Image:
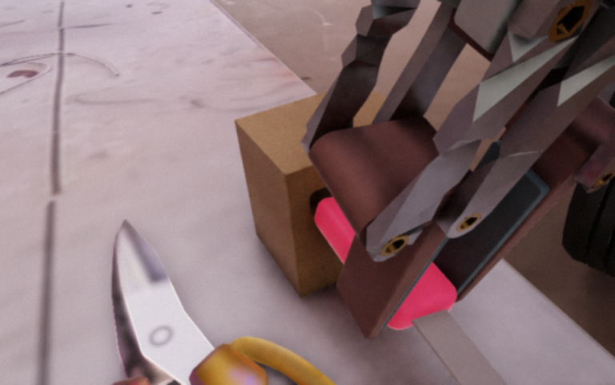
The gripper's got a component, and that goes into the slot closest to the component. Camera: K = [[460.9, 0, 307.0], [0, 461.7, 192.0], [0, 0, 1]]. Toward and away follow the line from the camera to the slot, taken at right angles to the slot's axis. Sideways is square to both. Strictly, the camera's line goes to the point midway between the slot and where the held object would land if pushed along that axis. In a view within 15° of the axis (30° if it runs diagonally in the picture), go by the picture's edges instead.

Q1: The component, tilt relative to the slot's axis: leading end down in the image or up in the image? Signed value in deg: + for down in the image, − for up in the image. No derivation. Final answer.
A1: -5
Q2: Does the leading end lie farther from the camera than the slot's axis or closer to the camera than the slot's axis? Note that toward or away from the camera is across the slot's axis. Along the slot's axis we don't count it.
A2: farther
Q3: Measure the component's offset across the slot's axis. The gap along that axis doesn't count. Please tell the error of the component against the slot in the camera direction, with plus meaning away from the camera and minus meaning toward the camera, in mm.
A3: +2.3 mm
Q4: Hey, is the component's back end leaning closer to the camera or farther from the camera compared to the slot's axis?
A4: farther
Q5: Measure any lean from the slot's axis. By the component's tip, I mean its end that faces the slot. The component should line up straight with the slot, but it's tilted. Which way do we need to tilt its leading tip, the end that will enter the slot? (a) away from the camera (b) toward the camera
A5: a
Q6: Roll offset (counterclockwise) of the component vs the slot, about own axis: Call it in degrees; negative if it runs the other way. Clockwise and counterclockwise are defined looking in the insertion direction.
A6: -15
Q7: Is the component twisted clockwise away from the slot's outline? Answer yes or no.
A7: Yes
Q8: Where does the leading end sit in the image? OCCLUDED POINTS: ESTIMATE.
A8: [340, 203]
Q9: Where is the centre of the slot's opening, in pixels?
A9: [341, 193]
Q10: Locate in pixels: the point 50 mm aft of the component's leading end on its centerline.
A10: [414, 296]
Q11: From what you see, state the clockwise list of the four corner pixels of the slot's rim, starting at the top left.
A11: [309, 193], [370, 169], [370, 193], [311, 218]
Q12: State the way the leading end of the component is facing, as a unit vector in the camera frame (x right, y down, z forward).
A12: [-0.44, -0.60, 0.67]
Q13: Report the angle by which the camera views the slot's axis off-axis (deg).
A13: 47°
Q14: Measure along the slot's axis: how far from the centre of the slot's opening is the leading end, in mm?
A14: 1.4 mm
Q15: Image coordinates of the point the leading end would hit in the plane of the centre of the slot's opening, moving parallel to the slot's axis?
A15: [338, 201]
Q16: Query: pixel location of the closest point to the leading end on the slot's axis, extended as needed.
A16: [342, 195]
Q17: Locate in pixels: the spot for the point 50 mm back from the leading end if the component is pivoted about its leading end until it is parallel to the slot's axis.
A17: [421, 283]
